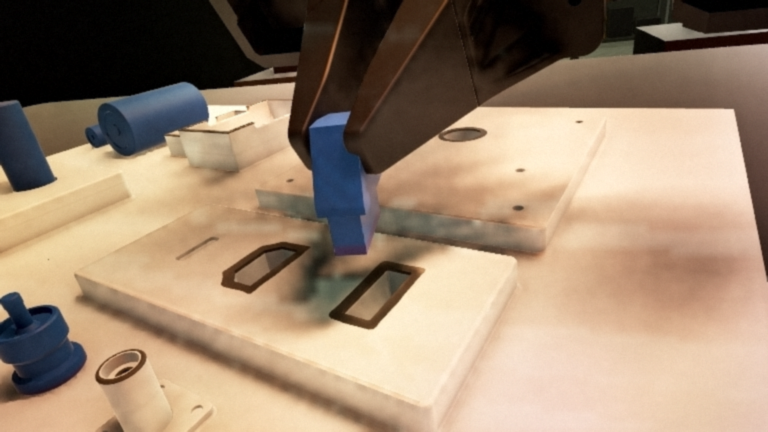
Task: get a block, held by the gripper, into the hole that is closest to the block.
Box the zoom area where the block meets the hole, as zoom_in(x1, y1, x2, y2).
zoom_in(210, 60, 550, 400)
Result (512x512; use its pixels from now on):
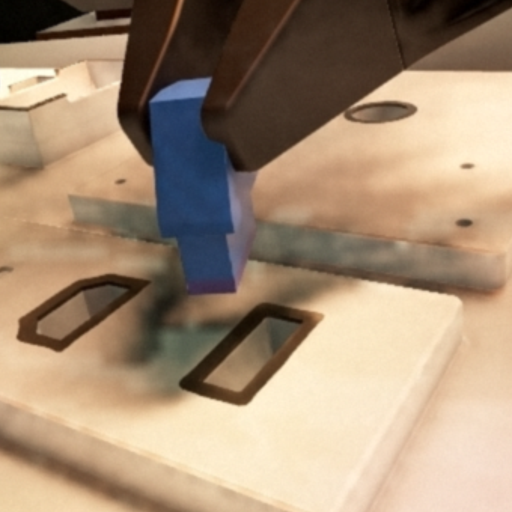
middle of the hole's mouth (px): (254, 348)
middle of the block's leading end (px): (225, 260)
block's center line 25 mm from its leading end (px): (193, 93)
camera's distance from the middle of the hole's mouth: 10.7 cm
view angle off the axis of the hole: 55°
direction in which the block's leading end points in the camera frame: [0.14, 0.89, 0.44]
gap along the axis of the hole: 14.7 mm
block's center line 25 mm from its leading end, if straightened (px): (196, 93)
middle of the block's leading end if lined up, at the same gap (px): (240, 264)
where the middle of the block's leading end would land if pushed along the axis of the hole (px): (239, 343)
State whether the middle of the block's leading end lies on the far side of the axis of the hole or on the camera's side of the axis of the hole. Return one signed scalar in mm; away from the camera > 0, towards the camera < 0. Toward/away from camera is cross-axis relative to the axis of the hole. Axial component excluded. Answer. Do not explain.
2.0
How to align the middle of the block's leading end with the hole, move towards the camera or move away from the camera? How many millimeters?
towards, 2.0 mm
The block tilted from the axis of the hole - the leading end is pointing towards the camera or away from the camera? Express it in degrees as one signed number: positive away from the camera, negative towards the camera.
0
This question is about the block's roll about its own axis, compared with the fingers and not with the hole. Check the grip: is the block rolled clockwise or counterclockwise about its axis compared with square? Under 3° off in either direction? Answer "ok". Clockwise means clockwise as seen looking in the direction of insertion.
counterclockwise
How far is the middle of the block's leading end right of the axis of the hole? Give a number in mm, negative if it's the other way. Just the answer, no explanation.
-2.1
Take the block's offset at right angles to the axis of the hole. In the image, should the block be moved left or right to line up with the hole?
Right
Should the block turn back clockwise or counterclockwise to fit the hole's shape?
clockwise
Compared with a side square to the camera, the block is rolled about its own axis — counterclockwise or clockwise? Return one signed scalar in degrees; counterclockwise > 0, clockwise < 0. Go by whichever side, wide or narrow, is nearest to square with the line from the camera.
-16
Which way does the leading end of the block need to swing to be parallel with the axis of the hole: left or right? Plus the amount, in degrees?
left, 1°
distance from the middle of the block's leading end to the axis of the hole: 2.9 mm
